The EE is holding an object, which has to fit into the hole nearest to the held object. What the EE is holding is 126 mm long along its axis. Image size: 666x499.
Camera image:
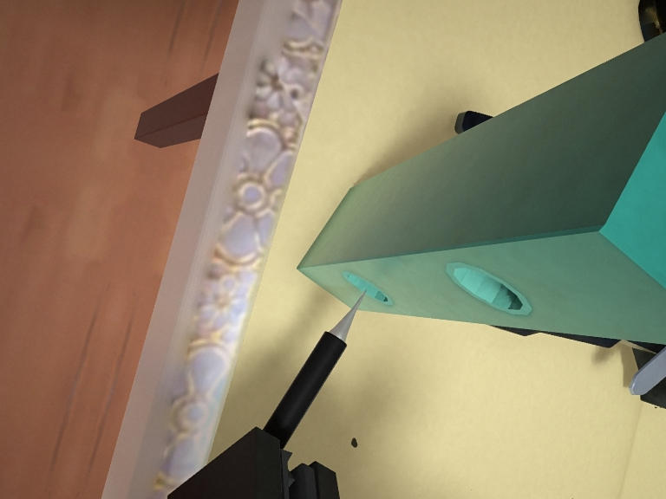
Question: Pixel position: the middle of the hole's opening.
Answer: x=367, y=288
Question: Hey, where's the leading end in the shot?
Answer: x=367, y=289
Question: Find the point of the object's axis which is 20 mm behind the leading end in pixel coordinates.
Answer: x=322, y=359
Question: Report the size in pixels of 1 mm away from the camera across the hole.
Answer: 0.8
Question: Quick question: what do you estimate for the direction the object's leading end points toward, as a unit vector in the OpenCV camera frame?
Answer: [0.53, -0.81, 0.23]
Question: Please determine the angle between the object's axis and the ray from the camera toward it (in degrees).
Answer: 78°
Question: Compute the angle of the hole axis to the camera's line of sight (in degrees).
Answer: 78°
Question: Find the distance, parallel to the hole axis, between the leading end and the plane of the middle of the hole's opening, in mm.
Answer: 0.8 mm
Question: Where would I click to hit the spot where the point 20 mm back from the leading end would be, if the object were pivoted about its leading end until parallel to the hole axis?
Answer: x=322, y=359
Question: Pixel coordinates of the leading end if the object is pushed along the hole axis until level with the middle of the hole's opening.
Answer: x=368, y=286
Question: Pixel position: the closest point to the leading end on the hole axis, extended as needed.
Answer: x=365, y=291
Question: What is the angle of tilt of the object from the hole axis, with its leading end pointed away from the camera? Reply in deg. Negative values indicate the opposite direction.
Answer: 0
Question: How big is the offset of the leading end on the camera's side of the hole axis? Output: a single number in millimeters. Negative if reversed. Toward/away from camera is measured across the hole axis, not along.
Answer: 3.1
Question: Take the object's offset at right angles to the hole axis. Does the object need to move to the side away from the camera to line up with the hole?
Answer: Yes
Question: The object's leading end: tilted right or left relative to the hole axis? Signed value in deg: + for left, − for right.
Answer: 0
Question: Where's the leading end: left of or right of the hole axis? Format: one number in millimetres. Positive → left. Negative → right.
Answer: 0.0
